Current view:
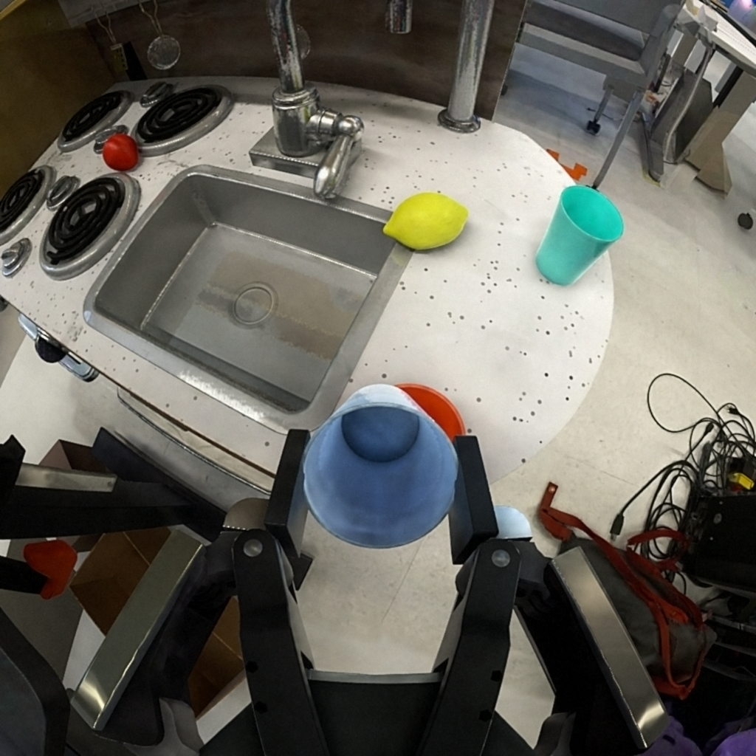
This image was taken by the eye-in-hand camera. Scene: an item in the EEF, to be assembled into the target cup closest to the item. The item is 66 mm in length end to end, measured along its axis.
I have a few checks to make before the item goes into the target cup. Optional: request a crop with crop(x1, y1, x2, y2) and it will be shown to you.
crop(240, 270, 520, 550)
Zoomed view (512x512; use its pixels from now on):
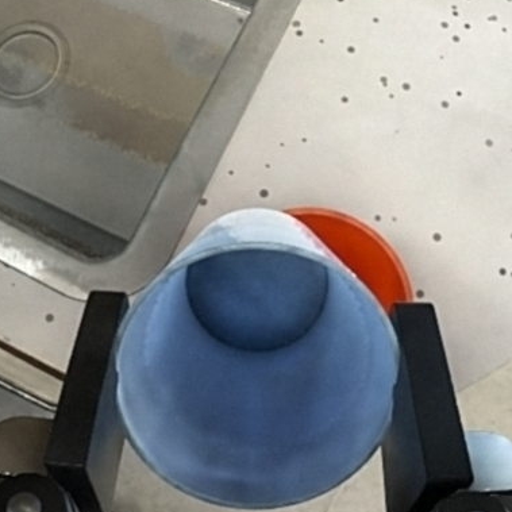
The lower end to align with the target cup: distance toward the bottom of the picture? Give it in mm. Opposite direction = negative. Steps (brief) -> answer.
Lower end at [256, 281], target cup at [309, 309]
Gap along the axis ≈ 14.1 mm
Pushed straight in, it lands at [256, 290]
Its miss has a component of 19.0 px toward the top of the picture
Scale that way ≈ 3.61 px/mm
Offset = 19.0 / 3.61 = 5.3 mm
So: +5.3
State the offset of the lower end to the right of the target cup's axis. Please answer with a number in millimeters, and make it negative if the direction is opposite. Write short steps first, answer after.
Lower end at [256, 281], target cup at [309, 309]
Gap along the axis ≈ 14.1 mm
Pushed straight in, it lands at [256, 290]
Its miss has a component of 52.7 px left
Scale that way ≈ 3.66 px/mm
Offset = 52.7 / 3.66 = 14.4 mm
So: -14.4
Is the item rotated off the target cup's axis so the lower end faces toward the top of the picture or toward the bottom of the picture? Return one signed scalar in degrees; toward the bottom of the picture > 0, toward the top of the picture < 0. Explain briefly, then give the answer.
Lower end at [256, 281]
50 mm back along its center line: [256, 352]
If it were straight, that would be at [256, 234]
The difference has a component of 113.7 px toward the bottom of the picture
At about 5.36 px/mm, that's 113.7 / 5.36 = 21.2 mm
Its tail end leans asin(21.2 / 50) = 25° that way, so its lower end points toward the top of the picture
So: -25
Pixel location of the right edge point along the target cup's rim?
[407, 307]
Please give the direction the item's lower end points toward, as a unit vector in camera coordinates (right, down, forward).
[0.01, -0.14, 0.99]
